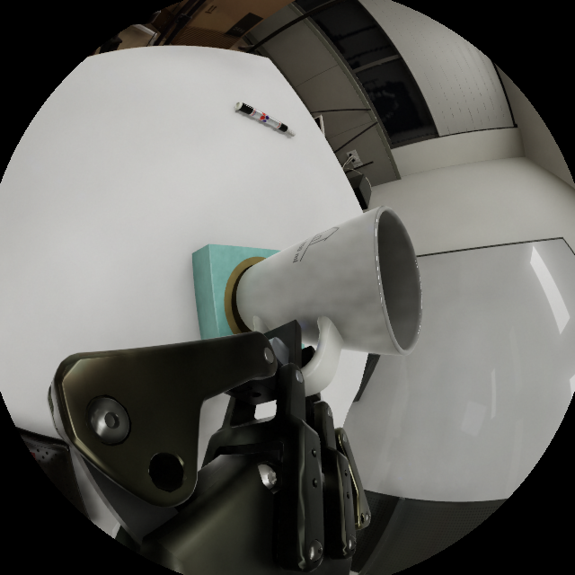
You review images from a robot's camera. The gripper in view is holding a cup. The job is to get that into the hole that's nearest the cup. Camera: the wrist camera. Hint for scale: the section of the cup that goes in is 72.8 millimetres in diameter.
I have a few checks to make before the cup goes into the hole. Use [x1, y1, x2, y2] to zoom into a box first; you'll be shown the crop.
[150, 100, 430, 380]
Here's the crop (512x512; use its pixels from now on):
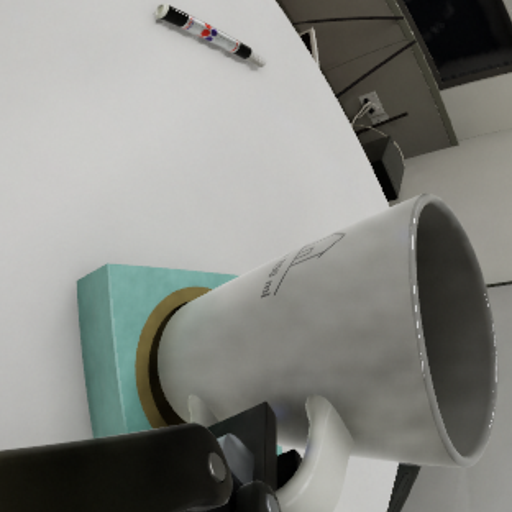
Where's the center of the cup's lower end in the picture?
[216, 364]
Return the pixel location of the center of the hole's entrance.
[208, 371]
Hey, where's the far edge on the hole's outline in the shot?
[254, 367]
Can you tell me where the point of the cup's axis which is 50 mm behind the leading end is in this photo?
[287, 354]
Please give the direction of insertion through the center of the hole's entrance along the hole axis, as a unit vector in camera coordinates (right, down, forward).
[-0.76, 0.10, 0.64]
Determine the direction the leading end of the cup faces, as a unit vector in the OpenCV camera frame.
[-0.66, 0.13, 0.74]
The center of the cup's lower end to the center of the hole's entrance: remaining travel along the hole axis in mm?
8.0 mm
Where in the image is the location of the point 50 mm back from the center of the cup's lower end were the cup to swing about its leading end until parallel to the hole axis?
[297, 356]
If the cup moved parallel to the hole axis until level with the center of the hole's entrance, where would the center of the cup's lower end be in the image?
[205, 365]
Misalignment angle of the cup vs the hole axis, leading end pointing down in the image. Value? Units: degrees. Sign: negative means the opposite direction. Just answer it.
2
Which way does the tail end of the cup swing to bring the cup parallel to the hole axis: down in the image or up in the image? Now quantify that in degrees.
down, 2°
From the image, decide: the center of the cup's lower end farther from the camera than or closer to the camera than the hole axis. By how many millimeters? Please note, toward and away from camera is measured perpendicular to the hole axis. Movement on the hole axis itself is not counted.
closer, 1.4 mm
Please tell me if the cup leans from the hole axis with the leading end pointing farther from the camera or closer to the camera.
farther
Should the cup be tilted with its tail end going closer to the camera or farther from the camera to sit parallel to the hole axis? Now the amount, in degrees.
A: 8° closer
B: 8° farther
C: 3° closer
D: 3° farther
B
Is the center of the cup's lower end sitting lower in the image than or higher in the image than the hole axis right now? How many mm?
higher, 3.4 mm
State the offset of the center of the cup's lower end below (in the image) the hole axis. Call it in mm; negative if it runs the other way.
-3.4
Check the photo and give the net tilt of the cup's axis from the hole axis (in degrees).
8°
